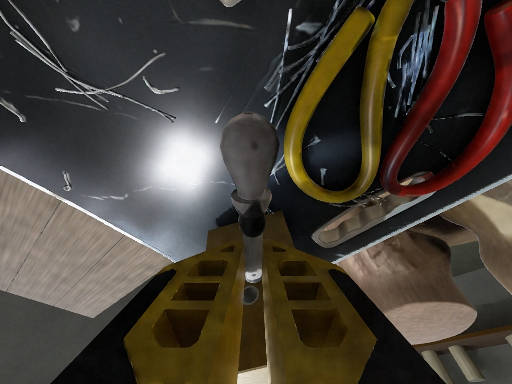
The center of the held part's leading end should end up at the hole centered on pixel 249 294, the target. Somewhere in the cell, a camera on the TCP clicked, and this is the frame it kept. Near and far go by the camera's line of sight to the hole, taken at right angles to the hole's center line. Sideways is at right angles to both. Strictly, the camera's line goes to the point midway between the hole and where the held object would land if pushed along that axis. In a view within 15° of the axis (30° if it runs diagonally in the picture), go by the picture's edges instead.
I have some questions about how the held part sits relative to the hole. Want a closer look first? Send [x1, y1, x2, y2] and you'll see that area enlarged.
[210, 230, 310, 330]
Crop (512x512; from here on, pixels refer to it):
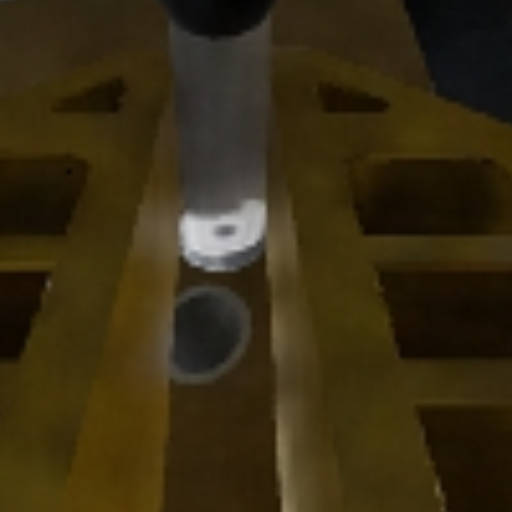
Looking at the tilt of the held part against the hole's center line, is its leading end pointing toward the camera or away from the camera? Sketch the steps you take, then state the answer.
Leading end at (225, 253)
30 mm back along its center line: (222, 65)
If it were straight, that would be at (133, 70)
The difference has a component of 33.5 px toward the camera
At about 8.86 px/mm, that's 33.5 / 8.86 = 3.8 mm
Its rear end leans asin(3.8 / 30) = 7° that way, so its leading end points away from the camera
=> away
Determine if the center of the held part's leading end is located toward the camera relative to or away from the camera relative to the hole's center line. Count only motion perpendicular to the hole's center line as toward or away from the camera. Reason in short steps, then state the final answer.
Leading end at (225, 253), hole at (200, 332)
Gap along the axis ≈ 18.3 mm
Pushed straight in, it lands at (267, 337)
Its miss has a component of 42.1 px toward the camera
Scale that way ≈ 8.36 px/mm
Offset = 42.1 / 8.36 = 5.0 mm
=> toward
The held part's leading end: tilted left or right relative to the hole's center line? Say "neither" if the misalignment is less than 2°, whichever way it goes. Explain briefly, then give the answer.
Leading end at (225, 253)
30 mm back along its center line: (222, 65)
If it were straight, that would be at (133, 70)
The difference has a component of 78.0 px right
At about 11.93 px/mm, that's 78.0 / 11.93 = 6.5 mm
Its rear end leans asin(6.5 / 30) = 13° that way, so its leading end points left
=> left
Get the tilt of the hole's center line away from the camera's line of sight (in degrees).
30°
